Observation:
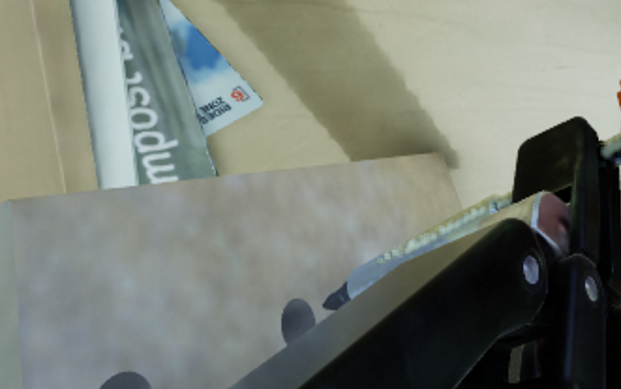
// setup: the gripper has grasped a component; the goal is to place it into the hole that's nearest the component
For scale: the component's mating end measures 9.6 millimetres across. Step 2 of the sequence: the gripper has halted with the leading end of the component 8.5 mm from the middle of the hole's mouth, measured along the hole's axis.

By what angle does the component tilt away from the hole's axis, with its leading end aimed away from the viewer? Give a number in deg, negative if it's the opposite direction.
8.0

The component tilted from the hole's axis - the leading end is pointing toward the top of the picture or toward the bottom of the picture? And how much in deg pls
1.1° up

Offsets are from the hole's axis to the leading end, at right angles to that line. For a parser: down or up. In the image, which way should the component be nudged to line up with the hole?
down

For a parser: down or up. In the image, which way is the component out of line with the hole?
up
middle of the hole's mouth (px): [299, 325]
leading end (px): [323, 306]
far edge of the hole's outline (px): [314, 316]
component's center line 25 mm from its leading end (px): [394, 268]
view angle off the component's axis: 46.5°
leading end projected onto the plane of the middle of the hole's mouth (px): [297, 321]
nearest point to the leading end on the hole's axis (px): [325, 310]
